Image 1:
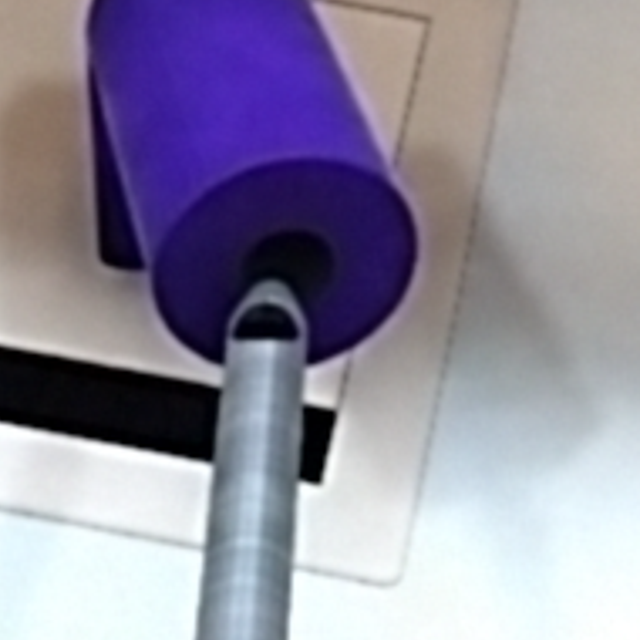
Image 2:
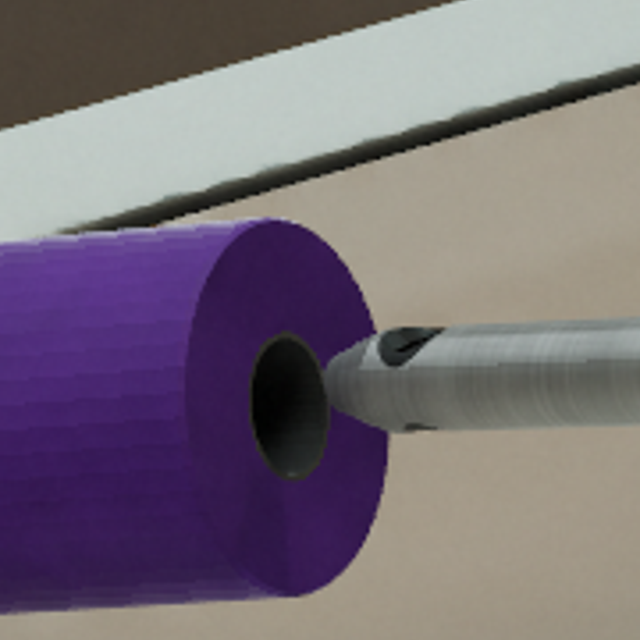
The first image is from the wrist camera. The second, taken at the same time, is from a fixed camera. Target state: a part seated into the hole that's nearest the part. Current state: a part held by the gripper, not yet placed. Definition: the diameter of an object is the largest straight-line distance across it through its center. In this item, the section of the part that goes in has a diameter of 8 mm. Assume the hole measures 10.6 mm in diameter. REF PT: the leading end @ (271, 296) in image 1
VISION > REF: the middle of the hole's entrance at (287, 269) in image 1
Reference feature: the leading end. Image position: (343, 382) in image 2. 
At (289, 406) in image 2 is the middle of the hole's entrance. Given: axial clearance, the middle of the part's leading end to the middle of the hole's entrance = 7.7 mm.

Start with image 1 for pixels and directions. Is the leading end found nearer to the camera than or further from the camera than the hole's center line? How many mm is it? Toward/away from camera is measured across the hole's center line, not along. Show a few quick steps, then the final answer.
Image 1: leading end at (271, 296), hole at (287, 269)
Image 2: leading end at (343, 382), hole at (289, 406)
Let g be the gap along the axis, d the offset away from image 1's camera, and s the offset to the right in image 1
s ≈ -2.6 mm
In image 1 it looks 2.0 mm out along the axis: 0.62 g + 0.78 d + 0.01 s = 2.0
In image 2 it looks -1.5 mm across the axis (down is positive): 0.83 d - 0.55 s = -1.5
Solving: g = 7.7 mm, d = -3.5 mm
Answer: Nearer, 3.5 mm
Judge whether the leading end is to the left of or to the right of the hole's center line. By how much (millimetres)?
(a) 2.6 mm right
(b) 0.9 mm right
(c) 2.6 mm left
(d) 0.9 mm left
c
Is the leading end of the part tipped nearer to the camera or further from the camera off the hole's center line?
Further
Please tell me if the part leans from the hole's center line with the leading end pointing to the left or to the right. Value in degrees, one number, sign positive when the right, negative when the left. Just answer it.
13
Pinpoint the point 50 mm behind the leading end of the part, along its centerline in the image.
(241, 639)
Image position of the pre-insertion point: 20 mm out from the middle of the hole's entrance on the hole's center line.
(330, 386)
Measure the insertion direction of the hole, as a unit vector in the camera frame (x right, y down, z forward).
[-0.24, -0.74, 0.62]
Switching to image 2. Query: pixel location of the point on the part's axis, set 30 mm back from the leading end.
(618, 372)
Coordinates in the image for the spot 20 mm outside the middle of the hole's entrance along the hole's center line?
(510, 390)
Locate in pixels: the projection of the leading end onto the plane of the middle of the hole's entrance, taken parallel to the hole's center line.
(258, 389)
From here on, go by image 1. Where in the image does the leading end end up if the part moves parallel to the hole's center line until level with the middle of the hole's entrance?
(256, 253)
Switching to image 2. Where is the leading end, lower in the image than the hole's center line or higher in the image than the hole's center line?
Higher
